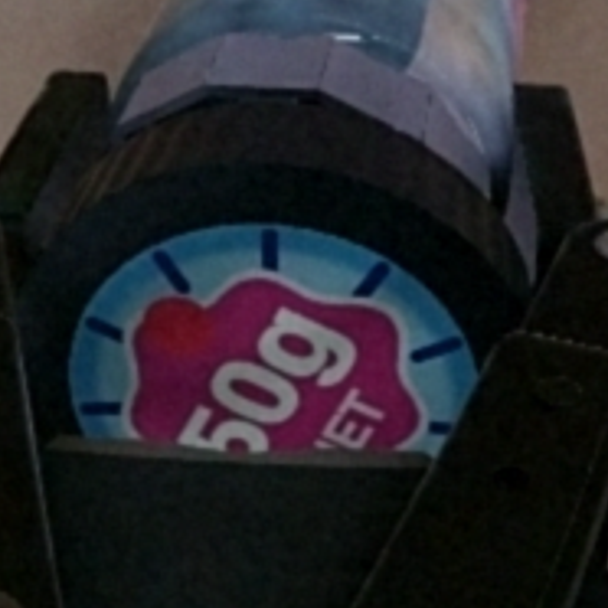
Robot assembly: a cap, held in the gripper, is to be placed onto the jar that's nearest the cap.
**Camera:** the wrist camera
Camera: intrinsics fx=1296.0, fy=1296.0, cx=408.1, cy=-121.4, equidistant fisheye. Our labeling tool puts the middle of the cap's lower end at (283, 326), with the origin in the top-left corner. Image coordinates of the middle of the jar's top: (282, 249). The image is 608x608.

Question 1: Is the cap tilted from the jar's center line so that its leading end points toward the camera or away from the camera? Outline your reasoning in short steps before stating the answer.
If it were straight, the cap would be seen about 48° from end-on
It's seen about 34° from end-on
Its tail end leans 48 - 34 = 14° toward the camera, so its leading end points away from the camera
Answer: away
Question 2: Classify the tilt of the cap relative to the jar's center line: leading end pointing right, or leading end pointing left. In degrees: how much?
3 degrees left
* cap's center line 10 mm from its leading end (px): (274, 381)
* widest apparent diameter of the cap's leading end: 496 px
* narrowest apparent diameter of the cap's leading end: 407 px
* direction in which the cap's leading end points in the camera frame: [0.01, -0.23, 0.97]
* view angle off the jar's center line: 44 degrees
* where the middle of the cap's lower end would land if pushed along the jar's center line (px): (303, 255)
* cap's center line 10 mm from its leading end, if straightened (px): (264, 397)
